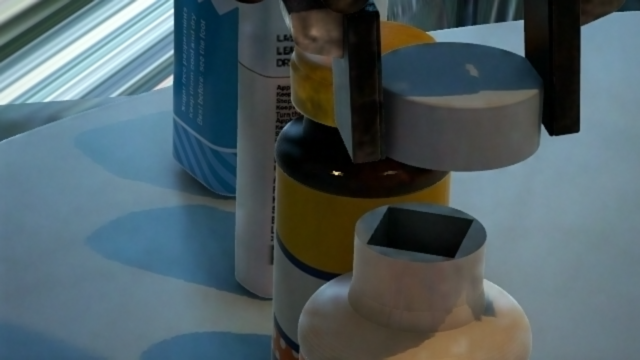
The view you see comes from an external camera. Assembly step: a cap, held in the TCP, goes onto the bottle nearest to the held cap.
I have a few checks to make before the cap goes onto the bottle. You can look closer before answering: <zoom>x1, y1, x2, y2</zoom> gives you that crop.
<zoom>260, 0, 590, 330</zoom>
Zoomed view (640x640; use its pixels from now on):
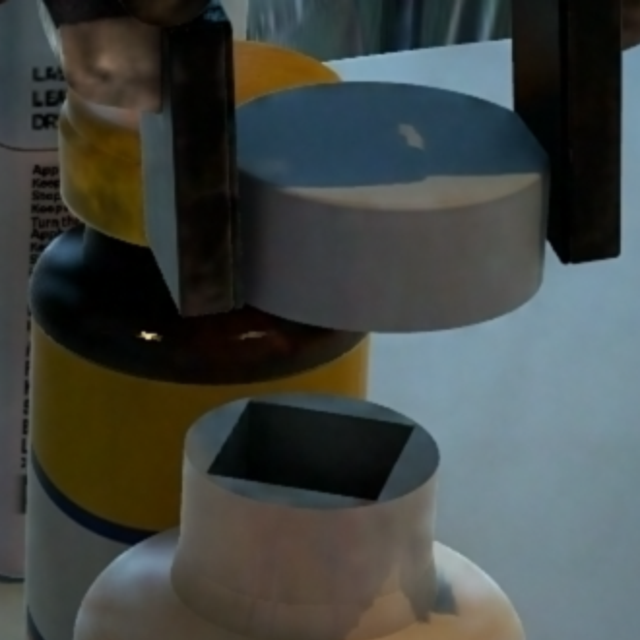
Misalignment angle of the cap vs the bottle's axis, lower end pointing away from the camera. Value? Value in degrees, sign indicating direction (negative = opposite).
-2
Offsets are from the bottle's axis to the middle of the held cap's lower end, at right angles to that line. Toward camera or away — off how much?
7.7 mm toward the camera.
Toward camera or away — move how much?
7.7 mm away from the camera.
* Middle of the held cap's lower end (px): [375, 264]
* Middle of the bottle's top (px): [311, 449]
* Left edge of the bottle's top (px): [183, 441]
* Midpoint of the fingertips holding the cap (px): [383, 258]
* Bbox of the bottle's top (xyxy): [185, 392, 438, 508]
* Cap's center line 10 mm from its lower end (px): [379, 185]
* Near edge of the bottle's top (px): [307, 508]
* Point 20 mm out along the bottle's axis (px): [320, 300]
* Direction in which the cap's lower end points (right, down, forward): [-0.03, 0.91, 0.41]
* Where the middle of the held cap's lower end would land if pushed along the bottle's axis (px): [361, 481]
